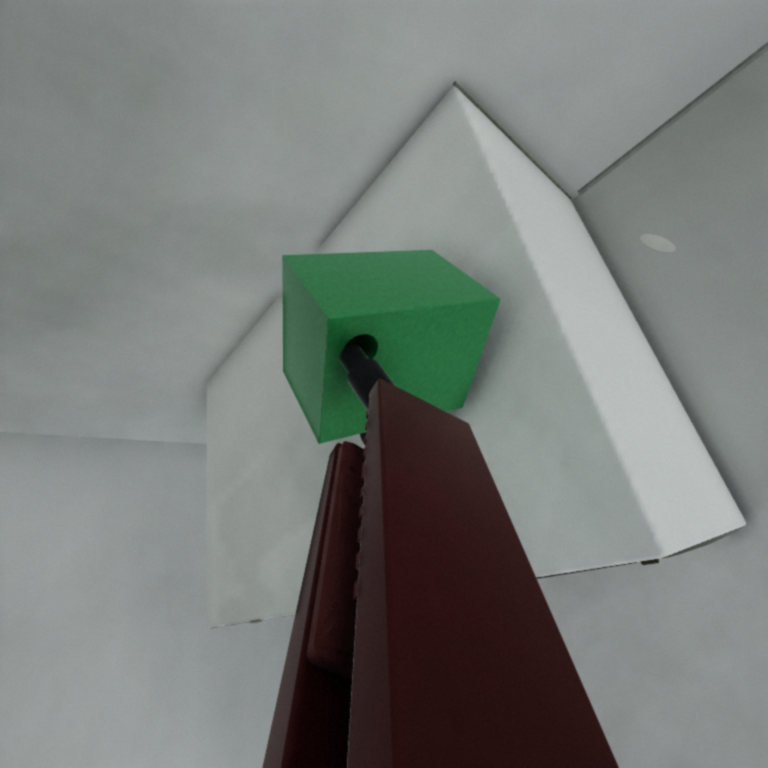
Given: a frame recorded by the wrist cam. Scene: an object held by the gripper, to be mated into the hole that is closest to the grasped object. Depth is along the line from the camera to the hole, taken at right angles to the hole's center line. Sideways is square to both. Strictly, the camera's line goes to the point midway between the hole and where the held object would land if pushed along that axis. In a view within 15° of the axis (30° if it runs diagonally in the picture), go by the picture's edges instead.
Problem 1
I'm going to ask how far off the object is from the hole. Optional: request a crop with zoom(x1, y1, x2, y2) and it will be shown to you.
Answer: zoom(290, 300, 410, 420)
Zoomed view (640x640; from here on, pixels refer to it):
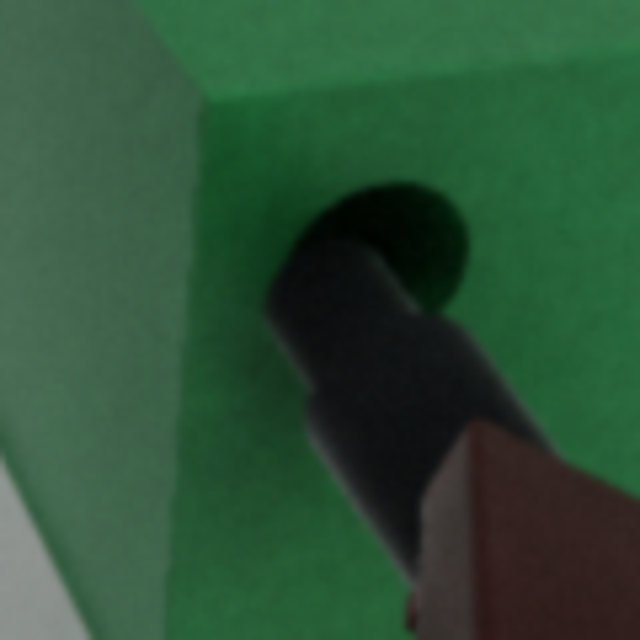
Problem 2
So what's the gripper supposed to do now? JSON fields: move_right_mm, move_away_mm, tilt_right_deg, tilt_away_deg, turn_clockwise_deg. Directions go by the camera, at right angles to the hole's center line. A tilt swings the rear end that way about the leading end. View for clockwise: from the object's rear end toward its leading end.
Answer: {"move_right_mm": 2.9, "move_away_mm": 2.7, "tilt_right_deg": 0, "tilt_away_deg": 1, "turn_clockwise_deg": 0}
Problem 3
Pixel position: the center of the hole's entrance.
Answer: (375,272)
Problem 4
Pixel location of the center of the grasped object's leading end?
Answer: (325,295)
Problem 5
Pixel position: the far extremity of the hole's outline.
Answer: (418,333)
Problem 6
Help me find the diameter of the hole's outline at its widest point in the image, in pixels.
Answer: 210 px
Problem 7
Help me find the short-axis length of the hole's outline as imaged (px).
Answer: 155 px
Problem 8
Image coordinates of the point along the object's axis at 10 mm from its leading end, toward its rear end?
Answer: (403,405)
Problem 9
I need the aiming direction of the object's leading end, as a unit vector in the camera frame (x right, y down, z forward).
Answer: [-0.44, -0.59, 0.67]
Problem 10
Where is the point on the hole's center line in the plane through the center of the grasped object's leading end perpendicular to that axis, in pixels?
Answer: (390,293)
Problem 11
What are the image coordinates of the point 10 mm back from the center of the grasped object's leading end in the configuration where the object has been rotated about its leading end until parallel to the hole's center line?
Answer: (405,406)
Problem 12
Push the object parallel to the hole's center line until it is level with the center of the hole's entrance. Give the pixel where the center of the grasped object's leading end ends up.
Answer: (309,274)
